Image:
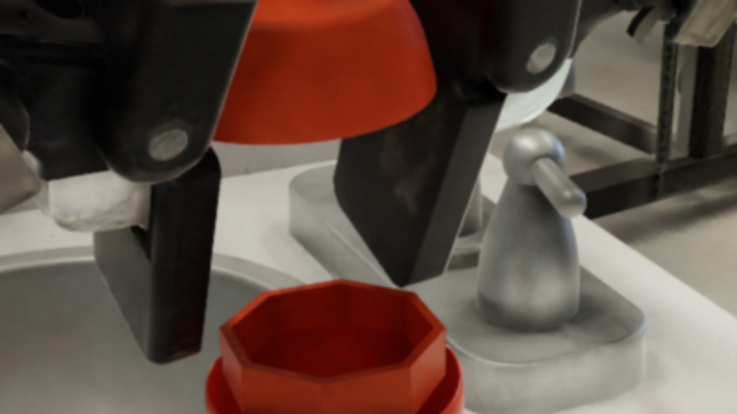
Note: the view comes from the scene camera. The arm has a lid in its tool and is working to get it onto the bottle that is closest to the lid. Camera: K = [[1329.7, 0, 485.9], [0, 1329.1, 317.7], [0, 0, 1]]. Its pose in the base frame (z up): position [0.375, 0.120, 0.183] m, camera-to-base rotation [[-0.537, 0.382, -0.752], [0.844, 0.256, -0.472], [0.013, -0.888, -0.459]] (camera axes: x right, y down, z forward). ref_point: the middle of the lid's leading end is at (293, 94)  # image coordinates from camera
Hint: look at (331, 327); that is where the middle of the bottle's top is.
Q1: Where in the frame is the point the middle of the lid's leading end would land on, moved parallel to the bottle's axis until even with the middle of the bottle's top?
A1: (305, 314)
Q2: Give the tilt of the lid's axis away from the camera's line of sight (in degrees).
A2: 71
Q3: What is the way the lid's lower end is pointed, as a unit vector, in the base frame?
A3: [-0.02, 0.01, -1.00]
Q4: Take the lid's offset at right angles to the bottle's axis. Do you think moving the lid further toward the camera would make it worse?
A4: No
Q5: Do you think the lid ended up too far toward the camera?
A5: No
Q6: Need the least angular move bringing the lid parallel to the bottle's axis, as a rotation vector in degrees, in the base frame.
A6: [0, -1, 0]
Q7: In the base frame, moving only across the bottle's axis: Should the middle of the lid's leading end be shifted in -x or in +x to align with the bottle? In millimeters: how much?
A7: 1.1 mm +x
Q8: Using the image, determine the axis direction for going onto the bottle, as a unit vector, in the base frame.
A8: [0.00, 0.00, -1.00]
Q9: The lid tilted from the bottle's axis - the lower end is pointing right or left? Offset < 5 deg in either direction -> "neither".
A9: neither
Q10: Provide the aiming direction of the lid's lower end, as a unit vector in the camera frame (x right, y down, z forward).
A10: [0.01, 0.88, 0.48]
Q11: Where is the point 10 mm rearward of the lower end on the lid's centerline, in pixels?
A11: (286, 14)
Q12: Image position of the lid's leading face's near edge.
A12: (294, 145)
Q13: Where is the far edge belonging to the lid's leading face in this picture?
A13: (292, 51)
